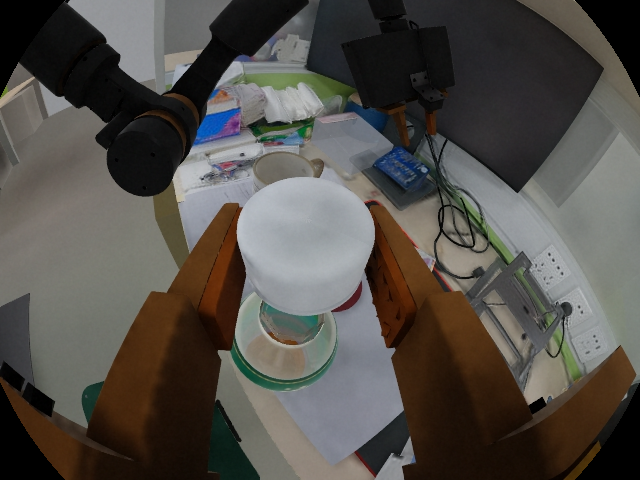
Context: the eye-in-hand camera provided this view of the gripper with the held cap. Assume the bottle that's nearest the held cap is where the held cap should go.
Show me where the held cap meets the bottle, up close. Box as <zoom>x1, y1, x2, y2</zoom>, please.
<zoom>180, 140, 400, 360</zoom>
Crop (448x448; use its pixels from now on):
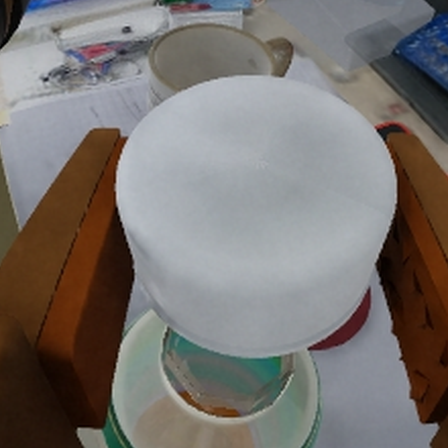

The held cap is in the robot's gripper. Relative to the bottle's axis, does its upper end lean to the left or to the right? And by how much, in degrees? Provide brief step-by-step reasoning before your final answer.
Lower end at (254, 244)
10 mm back along its center line: (256, 196)
If it were straight, that would be at (269, 197)
The difference has a component of 13.2 px to the left
At about 9.11 px/mm, that's 13.2 / 9.11 = 1.4 mm
Its upper end leans asin(1.4 / 10) = 8° that way, so its lower end points to the right
So: Left, 8°

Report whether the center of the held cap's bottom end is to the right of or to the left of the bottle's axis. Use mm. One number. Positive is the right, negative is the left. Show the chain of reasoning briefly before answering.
Lower end at (254, 244), bottle at (233, 337)
Gap along the axis ≈ 31.6 mm
Pushed straight on, it lands at (224, 333)
Its miss has a component of 9.7 px to the left
Scale that way ≈ 5.52 px/mm
Offset = 9.7 / 5.52 = 1.8 mm
So: -1.8
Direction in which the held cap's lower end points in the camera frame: [-0.07, 0.59, 0.80]
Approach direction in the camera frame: [-0.22, 0.58, 0.78]
